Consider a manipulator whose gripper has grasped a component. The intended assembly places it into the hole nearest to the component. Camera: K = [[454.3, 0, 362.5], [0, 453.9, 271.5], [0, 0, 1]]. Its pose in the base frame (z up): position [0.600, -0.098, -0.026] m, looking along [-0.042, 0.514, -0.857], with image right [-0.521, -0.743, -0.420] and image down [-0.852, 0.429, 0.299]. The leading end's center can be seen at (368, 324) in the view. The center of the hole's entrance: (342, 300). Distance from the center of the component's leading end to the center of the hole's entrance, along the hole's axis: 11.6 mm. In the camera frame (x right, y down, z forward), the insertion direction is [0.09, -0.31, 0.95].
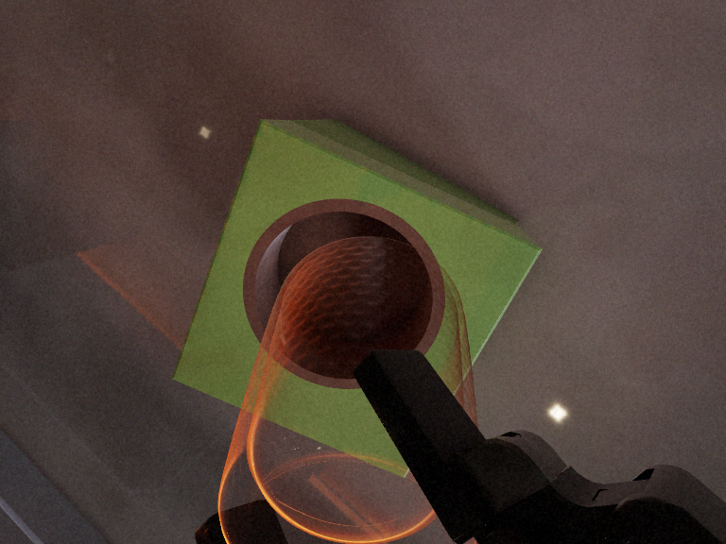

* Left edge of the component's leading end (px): (276, 301)
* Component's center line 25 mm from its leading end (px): (365, 358)
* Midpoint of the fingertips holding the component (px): (294, 425)
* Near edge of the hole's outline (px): (364, 214)
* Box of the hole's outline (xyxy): [254, 212, 432, 378]
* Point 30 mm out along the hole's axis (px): (331, 329)
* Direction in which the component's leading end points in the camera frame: [0.06, -0.40, 0.91]
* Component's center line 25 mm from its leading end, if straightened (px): (363, 352)
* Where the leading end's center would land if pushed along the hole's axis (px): (370, 313)
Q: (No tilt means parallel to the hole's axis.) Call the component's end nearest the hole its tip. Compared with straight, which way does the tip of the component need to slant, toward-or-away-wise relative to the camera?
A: Away from the camera
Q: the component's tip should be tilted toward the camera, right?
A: no
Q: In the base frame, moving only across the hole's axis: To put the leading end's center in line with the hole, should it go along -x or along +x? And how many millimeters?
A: 11.3 mm +x
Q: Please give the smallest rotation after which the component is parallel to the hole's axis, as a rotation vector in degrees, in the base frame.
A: [2, 5, 2]
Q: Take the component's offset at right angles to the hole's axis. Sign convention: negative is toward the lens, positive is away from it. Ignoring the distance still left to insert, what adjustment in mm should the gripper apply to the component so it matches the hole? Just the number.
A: -2.2
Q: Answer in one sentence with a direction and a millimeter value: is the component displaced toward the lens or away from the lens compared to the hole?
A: It is displaced 2.2 mm away from the lens.
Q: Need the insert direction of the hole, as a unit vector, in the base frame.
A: [0.18, 0.29, -0.94]
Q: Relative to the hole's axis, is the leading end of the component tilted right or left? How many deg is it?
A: 3° left
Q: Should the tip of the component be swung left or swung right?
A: It should be swung right.
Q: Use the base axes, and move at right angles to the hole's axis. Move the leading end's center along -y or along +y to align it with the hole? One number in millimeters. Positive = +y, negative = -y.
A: 6.5
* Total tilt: 6°
